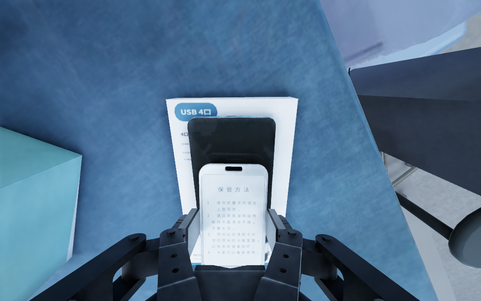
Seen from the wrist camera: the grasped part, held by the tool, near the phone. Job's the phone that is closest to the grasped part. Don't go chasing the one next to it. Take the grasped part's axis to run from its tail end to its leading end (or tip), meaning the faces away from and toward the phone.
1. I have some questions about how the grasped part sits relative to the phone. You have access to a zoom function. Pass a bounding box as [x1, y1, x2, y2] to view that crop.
[80, 41, 340, 301]
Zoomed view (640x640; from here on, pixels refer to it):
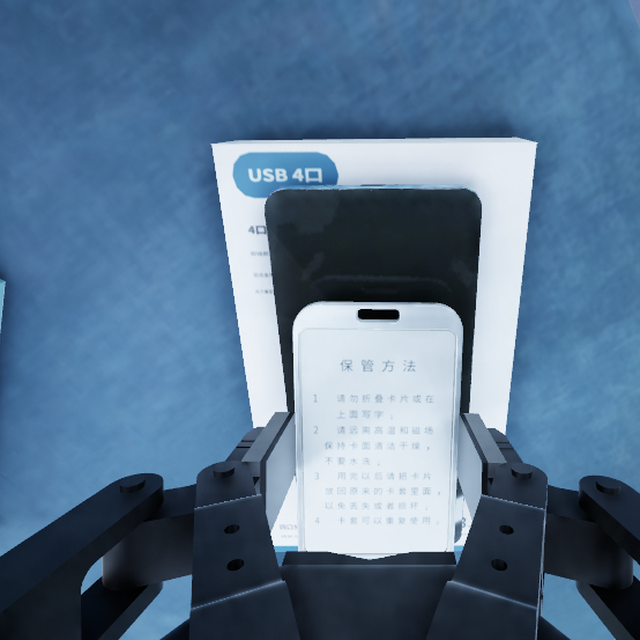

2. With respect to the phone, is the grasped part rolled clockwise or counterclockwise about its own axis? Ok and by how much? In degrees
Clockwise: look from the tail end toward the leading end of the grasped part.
1° clockwise

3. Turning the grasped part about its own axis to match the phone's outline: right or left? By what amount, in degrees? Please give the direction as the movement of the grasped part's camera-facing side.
1° left

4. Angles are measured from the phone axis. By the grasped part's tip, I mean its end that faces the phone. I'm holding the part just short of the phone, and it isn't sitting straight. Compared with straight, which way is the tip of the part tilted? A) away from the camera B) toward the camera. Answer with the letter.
A

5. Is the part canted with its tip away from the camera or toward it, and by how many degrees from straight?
Tip away from the camera, 11°

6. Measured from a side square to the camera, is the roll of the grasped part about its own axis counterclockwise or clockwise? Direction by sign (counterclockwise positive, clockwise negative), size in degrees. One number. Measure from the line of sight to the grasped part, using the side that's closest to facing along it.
2
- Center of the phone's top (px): [378, 398]
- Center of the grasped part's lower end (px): [377, 434]
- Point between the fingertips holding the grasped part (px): [376, 443]
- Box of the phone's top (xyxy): [260, 186, 484, 548]
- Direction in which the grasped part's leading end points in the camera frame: [-0.02, -0.16, 0.99]
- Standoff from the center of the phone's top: 19 mm
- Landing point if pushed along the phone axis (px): [379, 399]
